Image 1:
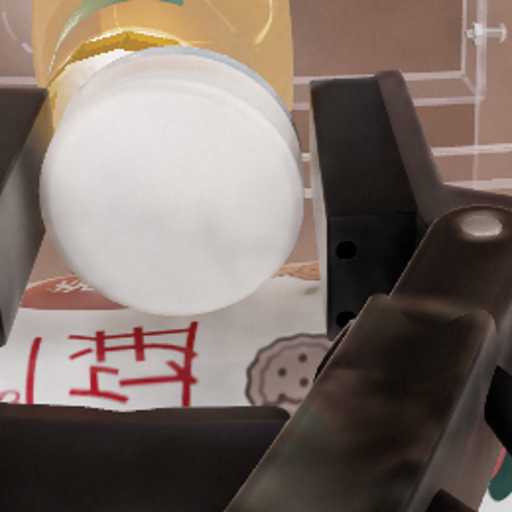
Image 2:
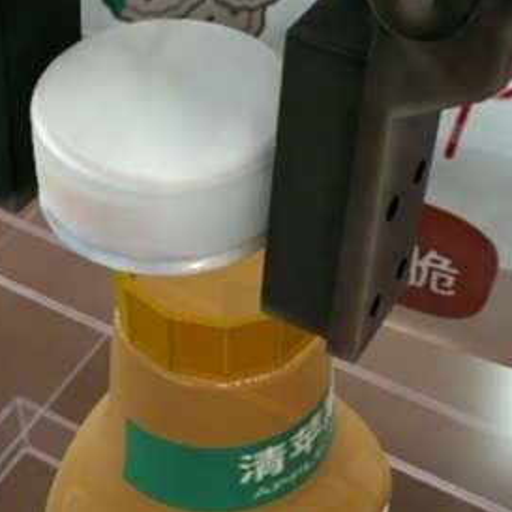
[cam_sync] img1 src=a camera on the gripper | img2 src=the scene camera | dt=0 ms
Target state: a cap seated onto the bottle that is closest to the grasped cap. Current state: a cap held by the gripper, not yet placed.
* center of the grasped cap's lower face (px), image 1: (177, 162)
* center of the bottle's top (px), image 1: (127, 144)
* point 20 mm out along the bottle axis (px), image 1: (111, 190)
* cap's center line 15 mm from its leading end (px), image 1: (170, 200)
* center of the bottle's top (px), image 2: (220, 246)
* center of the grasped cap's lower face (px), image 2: (169, 185)
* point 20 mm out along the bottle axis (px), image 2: (221, 144)
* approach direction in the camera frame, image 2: [0.05, 0.66, 0.75]
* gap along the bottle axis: 8 mm
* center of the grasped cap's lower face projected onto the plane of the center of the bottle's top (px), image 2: (170, 225)
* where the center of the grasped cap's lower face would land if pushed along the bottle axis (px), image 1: (181, 144)

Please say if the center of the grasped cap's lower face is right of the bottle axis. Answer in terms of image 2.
no

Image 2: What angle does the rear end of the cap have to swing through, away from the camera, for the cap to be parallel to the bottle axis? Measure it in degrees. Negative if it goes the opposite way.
-1

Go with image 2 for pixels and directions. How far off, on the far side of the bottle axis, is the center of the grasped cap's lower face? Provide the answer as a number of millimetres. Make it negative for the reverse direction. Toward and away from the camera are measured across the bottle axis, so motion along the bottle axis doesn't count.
5

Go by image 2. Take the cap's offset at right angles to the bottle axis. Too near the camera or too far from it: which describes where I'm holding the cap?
Too far from it.

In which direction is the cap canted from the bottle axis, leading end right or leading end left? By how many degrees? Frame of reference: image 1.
0°
